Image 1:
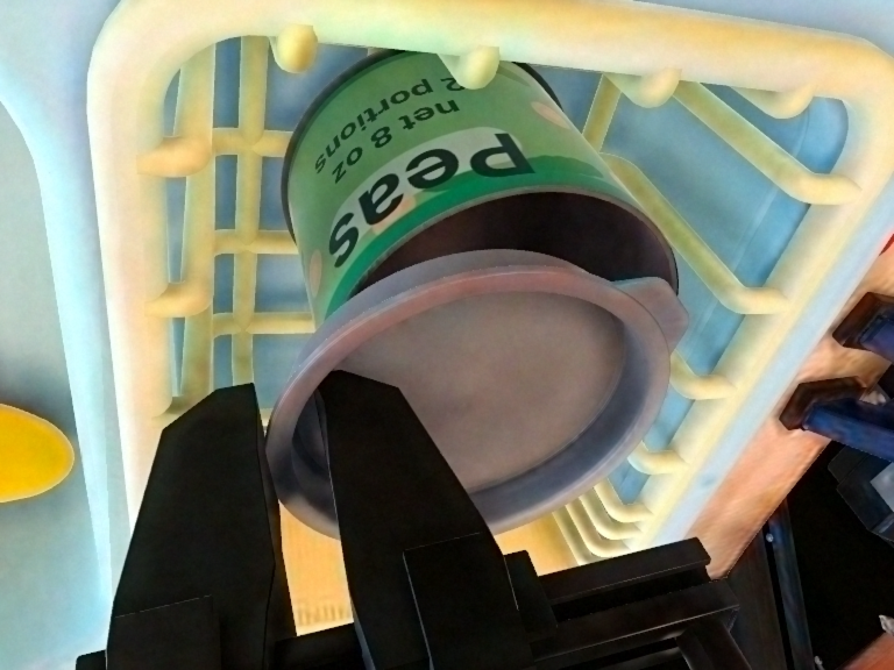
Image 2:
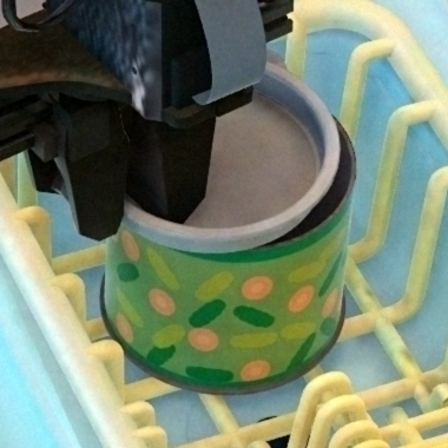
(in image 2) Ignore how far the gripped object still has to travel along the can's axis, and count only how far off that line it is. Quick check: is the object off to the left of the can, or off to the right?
It's off to the left.
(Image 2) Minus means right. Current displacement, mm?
6 mm
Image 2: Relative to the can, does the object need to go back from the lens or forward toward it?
Back from the lens, 8 mm.
